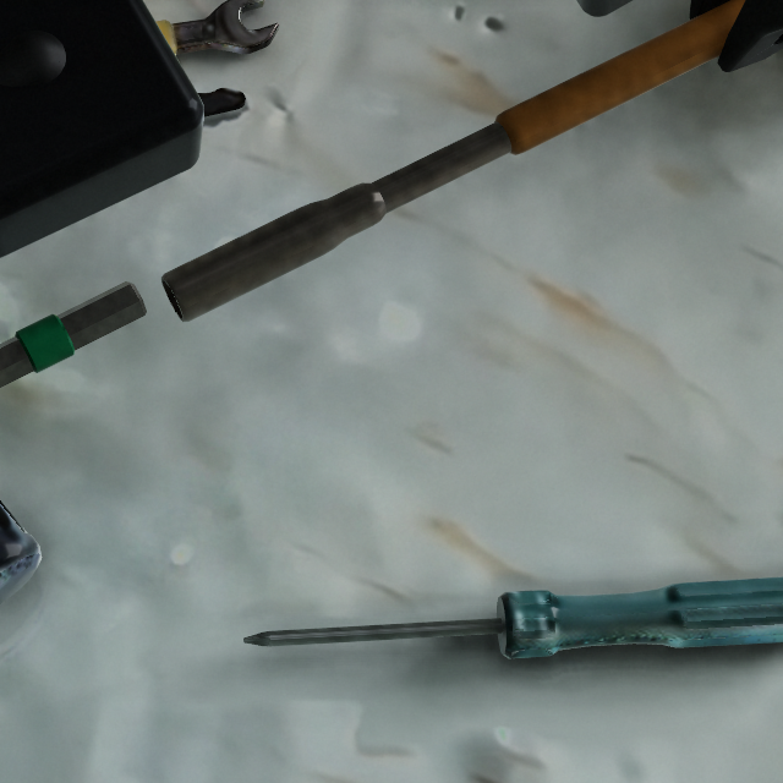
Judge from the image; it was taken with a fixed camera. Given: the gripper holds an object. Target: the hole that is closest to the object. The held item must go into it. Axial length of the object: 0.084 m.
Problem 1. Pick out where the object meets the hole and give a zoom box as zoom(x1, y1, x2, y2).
zoom(0, 200, 250, 450)
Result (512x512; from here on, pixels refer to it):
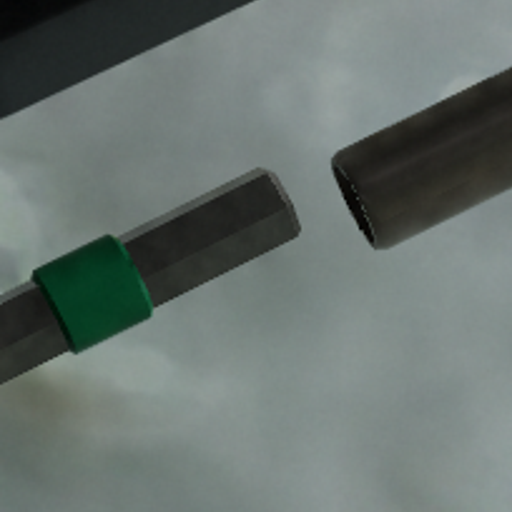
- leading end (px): (284, 198)
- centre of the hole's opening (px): (354, 204)
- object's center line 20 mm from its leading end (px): (121, 279)
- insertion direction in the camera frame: [0.87, -0.45, 0.20]
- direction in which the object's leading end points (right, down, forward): [0.86, -0.45, 0.23]
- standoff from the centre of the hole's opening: 0.72 cm
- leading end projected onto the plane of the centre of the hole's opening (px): (342, 170)
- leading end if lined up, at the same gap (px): (296, 232)
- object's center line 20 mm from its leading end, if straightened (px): (120, 278)

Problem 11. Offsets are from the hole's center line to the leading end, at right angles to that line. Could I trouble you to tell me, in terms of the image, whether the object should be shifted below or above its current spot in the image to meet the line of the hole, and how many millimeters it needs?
Below, 4.0 mm

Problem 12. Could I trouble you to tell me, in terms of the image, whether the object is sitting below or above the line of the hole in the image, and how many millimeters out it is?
Above, 4.0 mm

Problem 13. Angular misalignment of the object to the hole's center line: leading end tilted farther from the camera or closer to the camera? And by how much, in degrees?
1° farther

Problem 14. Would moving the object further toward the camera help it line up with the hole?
No

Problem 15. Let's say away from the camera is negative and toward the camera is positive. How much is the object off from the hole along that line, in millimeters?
+4.3 mm
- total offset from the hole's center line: 0.59 cm
